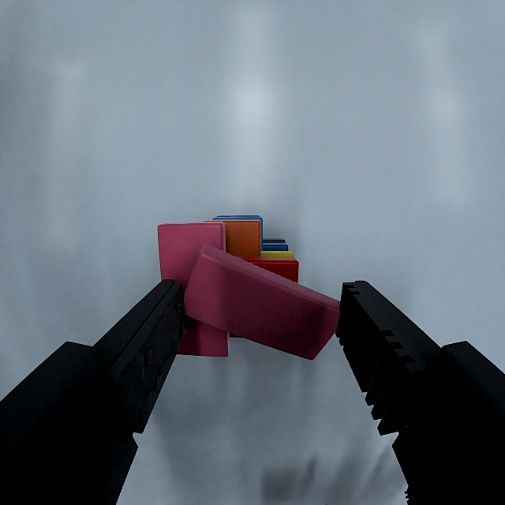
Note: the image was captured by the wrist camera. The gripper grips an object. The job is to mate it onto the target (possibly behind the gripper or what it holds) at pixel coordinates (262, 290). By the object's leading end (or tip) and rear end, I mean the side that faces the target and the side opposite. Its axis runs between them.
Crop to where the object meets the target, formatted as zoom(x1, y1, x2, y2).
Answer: zoom(170, 210, 380, 420)
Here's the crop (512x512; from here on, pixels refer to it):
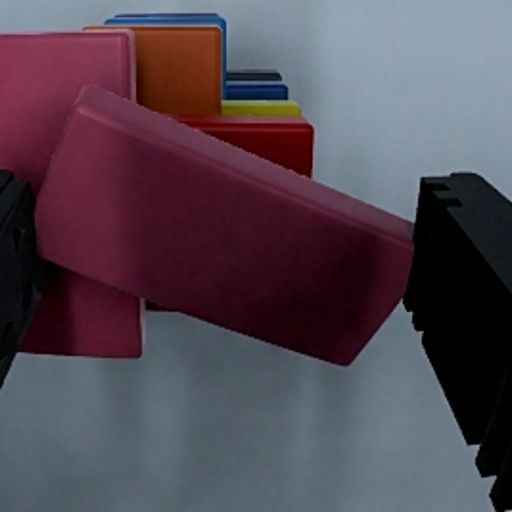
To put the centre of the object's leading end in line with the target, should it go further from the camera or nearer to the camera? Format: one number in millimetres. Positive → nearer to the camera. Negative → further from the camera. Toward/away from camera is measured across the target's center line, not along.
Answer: 0
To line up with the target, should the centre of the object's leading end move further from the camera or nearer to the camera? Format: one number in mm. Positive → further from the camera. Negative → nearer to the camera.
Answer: 0
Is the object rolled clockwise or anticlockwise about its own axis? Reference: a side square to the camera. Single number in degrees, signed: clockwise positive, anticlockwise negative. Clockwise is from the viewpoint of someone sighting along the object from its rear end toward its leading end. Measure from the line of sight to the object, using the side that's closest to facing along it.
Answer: +28
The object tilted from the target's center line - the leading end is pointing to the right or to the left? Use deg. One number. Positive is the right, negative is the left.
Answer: +1
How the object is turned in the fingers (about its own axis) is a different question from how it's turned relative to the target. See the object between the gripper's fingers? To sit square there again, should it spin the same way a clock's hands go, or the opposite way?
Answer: It should spin the opposite way to a clock's hands, by 25°.
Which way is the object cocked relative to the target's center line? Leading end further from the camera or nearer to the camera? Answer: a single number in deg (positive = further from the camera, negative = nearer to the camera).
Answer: -11
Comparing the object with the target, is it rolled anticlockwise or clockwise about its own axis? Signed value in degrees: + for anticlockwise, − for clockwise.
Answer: -24
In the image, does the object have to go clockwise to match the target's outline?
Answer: No.
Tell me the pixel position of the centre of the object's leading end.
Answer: x=228, y=225
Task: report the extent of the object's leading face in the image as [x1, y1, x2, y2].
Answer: [31, 78, 422, 336]
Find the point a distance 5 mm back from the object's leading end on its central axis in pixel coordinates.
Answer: x=229, y=249
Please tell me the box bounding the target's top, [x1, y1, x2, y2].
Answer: [136, 121, 317, 267]
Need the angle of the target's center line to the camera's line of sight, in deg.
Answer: 19°
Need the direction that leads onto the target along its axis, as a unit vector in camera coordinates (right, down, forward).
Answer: [0.02, -0.18, 0.98]
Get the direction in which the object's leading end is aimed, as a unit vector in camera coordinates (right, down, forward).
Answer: [0.02, -0.37, 0.93]
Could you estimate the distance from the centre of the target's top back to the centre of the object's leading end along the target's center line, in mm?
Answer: 9 mm
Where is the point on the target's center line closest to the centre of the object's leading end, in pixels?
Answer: x=226, y=222
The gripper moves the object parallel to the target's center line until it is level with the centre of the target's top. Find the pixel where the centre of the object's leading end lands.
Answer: x=227, y=200
